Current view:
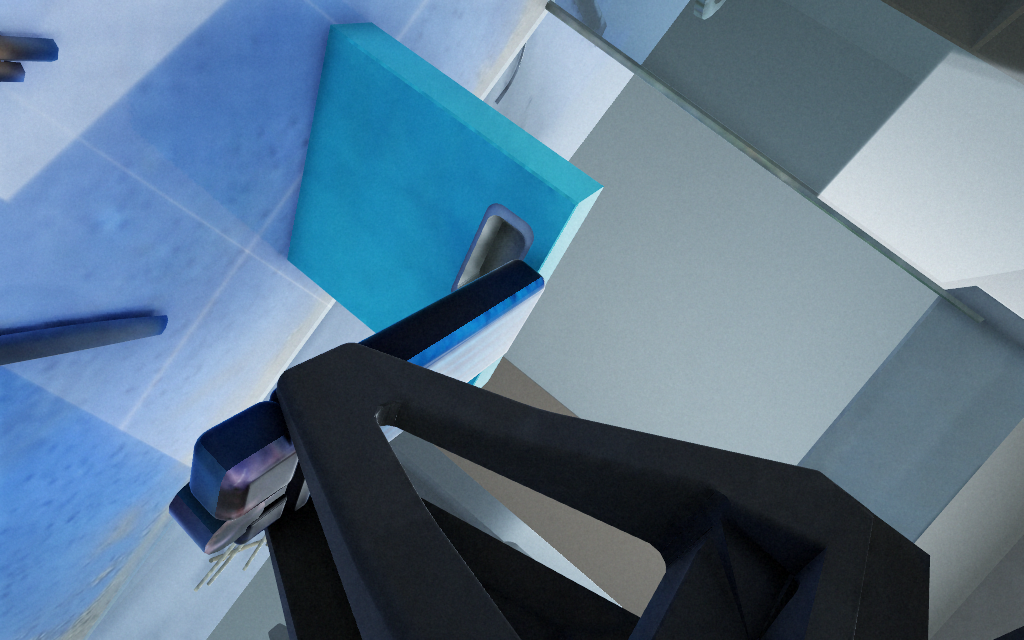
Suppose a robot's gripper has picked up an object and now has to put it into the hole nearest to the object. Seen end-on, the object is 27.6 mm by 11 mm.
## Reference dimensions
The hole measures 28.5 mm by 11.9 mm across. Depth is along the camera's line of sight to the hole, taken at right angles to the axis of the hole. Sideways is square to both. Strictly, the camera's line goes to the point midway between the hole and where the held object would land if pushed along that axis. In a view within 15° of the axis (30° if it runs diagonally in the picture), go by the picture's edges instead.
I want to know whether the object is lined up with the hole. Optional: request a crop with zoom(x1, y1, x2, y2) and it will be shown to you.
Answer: zoom(150, 60, 730, 640)
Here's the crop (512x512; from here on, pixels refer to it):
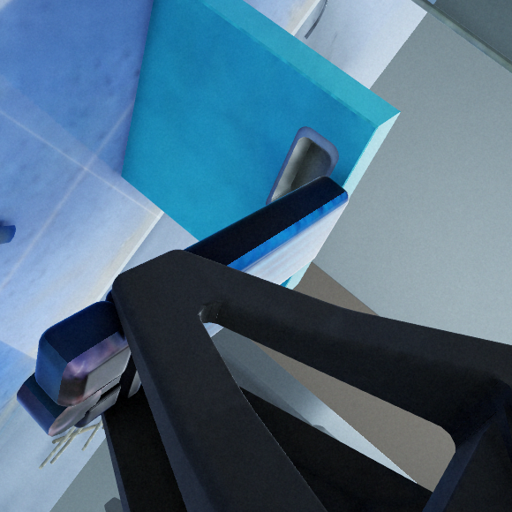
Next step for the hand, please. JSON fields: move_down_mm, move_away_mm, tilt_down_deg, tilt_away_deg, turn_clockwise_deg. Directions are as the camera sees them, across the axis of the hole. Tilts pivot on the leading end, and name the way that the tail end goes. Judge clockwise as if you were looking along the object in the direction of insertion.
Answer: {"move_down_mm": -11.8, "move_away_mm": 1.7, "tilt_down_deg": 4, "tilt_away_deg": 1, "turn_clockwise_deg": 1}
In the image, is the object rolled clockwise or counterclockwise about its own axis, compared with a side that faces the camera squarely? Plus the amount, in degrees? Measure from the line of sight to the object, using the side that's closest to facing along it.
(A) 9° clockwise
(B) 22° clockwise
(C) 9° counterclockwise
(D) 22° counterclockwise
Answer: D
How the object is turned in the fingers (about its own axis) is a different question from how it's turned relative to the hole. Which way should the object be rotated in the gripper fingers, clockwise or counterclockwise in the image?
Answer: Counterclockwise
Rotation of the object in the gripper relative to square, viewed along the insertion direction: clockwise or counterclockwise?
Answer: Clockwise
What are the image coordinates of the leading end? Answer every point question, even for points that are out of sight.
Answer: (320, 216)
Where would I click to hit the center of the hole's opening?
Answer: (299, 182)
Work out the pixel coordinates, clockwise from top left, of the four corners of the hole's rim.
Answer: (301, 132), (334, 157), (297, 226), (268, 204)
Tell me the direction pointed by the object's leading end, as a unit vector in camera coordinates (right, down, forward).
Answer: [0.52, -0.36, 0.77]
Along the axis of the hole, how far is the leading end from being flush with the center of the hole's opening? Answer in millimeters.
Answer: 3.8 mm
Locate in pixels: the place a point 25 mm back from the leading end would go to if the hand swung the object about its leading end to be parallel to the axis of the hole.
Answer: (271, 257)
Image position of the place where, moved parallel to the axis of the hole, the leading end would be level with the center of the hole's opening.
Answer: (327, 211)
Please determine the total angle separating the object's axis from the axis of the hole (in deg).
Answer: 4
